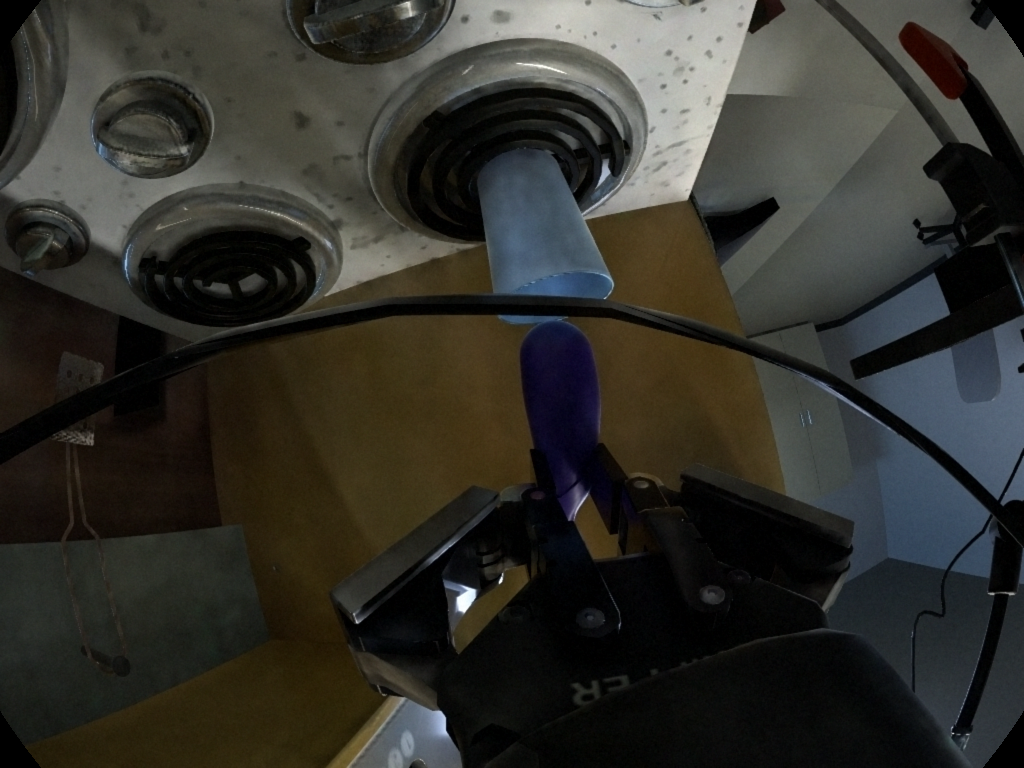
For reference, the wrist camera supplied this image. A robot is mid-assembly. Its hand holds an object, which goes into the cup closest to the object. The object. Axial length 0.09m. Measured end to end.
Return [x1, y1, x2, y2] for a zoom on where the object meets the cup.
[350, 170, 780, 600]
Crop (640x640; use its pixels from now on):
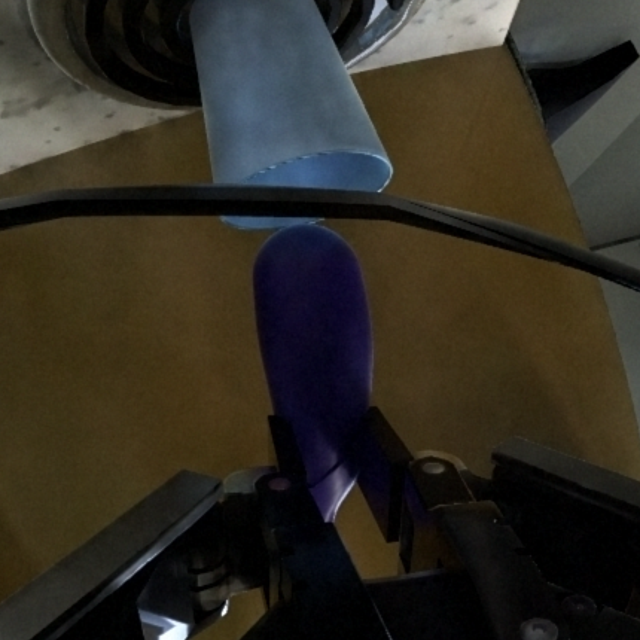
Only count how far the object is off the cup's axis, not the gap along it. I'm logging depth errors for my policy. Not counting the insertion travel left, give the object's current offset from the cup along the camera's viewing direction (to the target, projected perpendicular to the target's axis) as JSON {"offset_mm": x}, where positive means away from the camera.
{"offset_mm": 7.6}
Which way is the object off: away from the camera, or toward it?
away
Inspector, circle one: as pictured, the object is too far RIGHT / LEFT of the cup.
Left
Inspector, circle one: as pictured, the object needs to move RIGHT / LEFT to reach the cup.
Right
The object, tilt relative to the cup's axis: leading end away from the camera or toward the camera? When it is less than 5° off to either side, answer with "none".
toward
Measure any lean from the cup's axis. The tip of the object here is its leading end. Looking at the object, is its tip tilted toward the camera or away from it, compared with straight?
toward
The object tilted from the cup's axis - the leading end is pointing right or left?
right
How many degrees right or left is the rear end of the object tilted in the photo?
7° left.
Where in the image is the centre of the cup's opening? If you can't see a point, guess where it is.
(306,194)
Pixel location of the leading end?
(298,224)
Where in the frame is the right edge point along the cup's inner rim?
(389,173)
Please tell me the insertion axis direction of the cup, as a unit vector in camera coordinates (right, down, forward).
[-0.22, -0.95, 0.20]
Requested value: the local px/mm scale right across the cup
3.7
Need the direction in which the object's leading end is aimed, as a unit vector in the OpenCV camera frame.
[-0.12, -0.99, 0.03]
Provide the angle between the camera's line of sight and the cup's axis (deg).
69°
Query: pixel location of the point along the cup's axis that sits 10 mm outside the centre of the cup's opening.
(315,228)
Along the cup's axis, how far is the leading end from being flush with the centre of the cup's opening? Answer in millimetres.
5.0 mm
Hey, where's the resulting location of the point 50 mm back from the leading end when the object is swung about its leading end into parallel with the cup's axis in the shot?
(344,401)
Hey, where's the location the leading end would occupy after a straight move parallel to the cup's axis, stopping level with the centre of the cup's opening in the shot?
(294,208)
